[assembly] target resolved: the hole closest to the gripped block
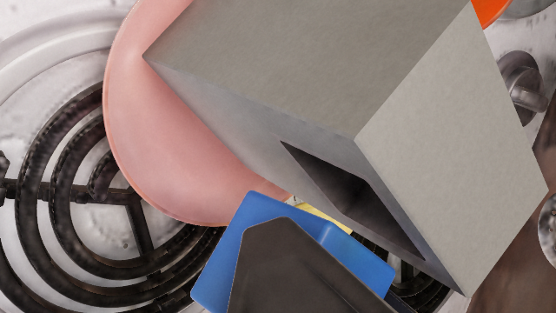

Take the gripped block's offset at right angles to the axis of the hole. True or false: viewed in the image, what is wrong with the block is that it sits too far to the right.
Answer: False
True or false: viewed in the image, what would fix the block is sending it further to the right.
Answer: True
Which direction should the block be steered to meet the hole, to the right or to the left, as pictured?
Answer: It should be steered to the right.
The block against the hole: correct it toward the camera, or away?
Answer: toward the camera
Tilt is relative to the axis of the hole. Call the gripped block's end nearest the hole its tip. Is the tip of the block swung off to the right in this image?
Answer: No.
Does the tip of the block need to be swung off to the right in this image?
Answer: Yes.
